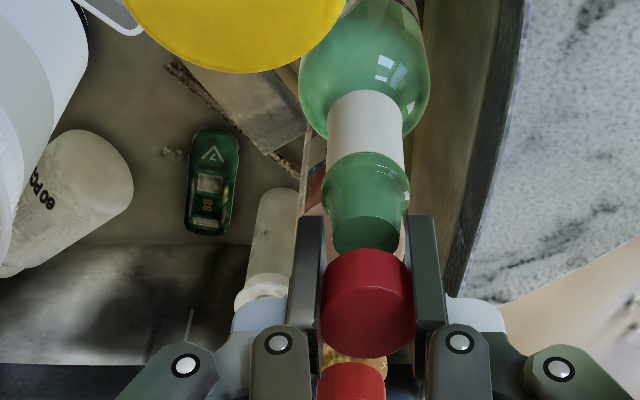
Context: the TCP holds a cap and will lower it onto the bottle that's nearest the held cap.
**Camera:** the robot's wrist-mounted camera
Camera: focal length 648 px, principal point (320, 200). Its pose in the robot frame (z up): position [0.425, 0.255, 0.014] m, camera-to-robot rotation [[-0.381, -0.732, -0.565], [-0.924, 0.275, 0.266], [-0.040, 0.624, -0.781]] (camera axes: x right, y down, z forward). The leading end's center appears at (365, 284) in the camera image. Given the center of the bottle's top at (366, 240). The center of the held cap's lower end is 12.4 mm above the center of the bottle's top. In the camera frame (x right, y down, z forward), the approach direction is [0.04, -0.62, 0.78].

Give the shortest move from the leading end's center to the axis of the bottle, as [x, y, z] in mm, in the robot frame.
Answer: [3.2, -1.4, 0.0]
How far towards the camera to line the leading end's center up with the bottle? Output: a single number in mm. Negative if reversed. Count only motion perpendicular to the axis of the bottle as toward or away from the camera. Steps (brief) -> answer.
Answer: Leading end at (365, 284), bottle at (366, 240)
Gap along the axis ≈ 12.4 mm
Pushed straight on, it lands at (365, 250)
Its miss has a component of 9.6 px further from the camera
Scale that way ≈ 2.77 px/mm
Offset = 9.6 / 2.77 = 3.5 mm
Final answer: 3.5
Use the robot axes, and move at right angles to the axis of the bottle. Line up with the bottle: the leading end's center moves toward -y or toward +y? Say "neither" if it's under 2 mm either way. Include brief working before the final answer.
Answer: Move to the right ≈ 0.3 mm, along [-0.32, -0.95, 0.00]
Move further from the camera ≈ -3.5 mm, along [-0.95, 0.32, 0.00]
y: 0.3 × -0.95 + -3.5 × 0.32 = -1.4 mm
Final answer: neither
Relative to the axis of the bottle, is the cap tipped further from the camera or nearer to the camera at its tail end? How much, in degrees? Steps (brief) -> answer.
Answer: If it were straight, the cap would be seen about 46° from end-on
It's seen about 41° from end-on
Its tail end leans 46 - 41 = 5° nearer to the camera, so its leading end points further from the camera
Final answer: 5° nearer
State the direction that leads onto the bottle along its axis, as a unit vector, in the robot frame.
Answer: [0.00, 0.00, -1.00]
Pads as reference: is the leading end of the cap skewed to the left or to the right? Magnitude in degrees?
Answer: 0°
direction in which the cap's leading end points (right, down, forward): [0.04, -0.55, 0.84]
